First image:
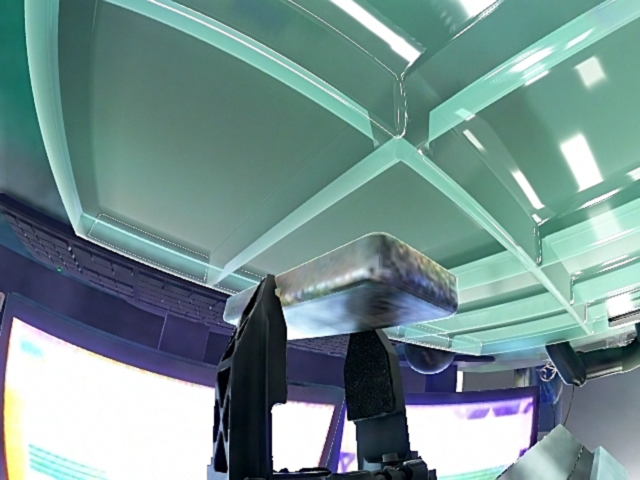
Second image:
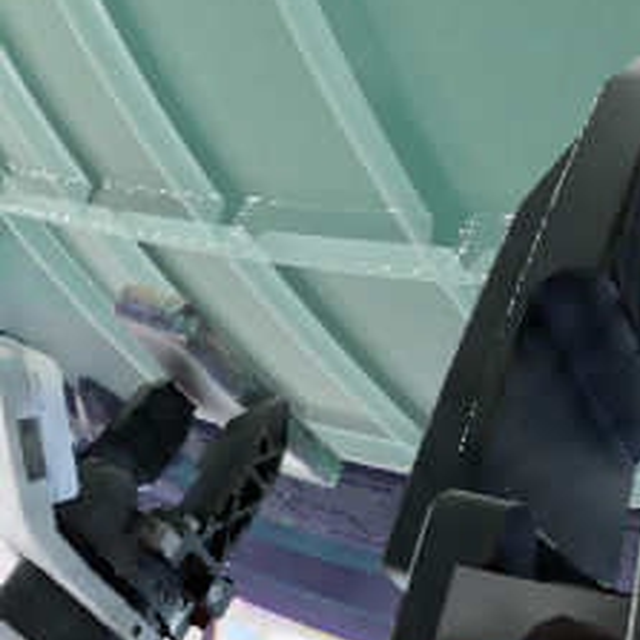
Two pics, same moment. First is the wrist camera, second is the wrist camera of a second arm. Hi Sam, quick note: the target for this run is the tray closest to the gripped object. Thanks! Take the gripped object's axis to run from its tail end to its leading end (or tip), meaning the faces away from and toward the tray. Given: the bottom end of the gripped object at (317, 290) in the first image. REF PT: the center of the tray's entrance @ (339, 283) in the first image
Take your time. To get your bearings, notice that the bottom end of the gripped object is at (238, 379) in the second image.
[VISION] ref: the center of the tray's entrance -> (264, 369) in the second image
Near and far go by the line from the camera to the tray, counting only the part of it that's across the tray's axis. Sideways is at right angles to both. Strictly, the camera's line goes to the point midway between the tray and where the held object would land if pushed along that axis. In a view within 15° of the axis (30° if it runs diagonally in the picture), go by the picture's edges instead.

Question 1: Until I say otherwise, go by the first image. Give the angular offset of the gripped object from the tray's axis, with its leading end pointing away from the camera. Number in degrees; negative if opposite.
+1
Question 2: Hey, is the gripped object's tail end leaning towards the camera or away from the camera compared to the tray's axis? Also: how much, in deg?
towards, 1°
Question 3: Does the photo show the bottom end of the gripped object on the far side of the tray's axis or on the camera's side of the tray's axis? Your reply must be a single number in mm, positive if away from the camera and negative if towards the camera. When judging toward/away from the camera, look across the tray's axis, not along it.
-6.5
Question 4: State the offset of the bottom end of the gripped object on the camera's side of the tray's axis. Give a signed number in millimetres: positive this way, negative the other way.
+6.5
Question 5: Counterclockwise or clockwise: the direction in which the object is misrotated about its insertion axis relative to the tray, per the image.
clockwise
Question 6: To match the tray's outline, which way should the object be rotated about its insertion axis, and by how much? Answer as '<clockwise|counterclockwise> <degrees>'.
counterclockwise 2
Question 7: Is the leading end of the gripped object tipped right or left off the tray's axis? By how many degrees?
0°
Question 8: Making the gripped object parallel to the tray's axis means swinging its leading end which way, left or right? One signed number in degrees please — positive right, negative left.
0
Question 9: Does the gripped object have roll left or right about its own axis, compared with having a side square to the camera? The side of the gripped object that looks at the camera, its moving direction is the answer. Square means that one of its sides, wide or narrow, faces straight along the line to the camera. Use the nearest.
right
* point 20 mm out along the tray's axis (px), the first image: (334, 324)
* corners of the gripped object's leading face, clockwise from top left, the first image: (227, 296), (380, 224), (460, 275), (291, 317)
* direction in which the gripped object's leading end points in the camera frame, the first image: [0.13, -0.87, 0.48]
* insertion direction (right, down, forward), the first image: [0.13, -0.88, 0.46]
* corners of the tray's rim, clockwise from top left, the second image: (92, 231), (223, 256), (431, 473), (294, 441)
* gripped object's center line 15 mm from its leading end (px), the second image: (224, 411)
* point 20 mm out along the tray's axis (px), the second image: (245, 412)
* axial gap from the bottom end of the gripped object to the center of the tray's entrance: 7.0 mm
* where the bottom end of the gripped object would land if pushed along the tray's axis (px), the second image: (245, 365)
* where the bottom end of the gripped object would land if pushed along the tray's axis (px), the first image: (319, 275)
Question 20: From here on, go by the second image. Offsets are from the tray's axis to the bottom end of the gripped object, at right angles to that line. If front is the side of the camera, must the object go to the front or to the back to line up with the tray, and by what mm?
To the front, 8.6 mm.
